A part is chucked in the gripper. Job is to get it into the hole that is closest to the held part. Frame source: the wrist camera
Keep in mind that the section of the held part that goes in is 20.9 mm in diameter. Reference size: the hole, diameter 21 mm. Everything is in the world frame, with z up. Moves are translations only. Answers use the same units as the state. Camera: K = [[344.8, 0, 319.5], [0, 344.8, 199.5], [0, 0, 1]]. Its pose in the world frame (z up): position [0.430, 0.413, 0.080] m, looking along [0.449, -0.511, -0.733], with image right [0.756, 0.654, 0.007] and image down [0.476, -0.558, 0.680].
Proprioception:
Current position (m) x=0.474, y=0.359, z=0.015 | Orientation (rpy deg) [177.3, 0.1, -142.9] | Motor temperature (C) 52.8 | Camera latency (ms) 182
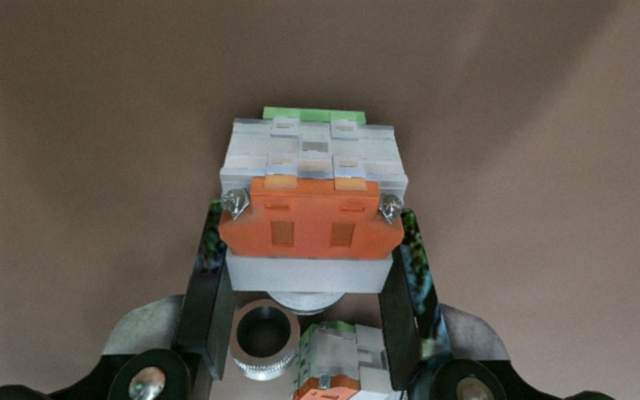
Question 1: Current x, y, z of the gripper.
x=0.474, y=0.359, z=0.015
